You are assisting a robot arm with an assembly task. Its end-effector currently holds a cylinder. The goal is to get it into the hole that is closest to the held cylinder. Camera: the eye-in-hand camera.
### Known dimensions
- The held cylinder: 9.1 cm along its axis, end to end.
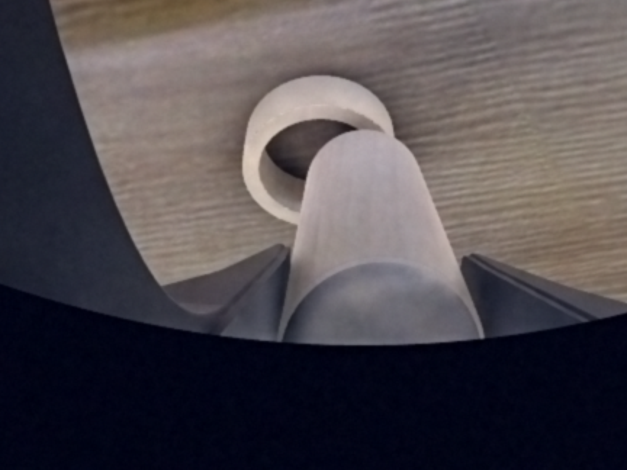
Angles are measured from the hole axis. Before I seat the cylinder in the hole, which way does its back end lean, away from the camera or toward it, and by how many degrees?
Toward the camera, by 24 degrees.
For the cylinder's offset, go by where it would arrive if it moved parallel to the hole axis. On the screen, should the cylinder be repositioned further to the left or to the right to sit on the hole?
It should be repositioned further to the left.
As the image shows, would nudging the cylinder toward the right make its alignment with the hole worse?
Yes
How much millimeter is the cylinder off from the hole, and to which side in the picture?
12 mm to the right
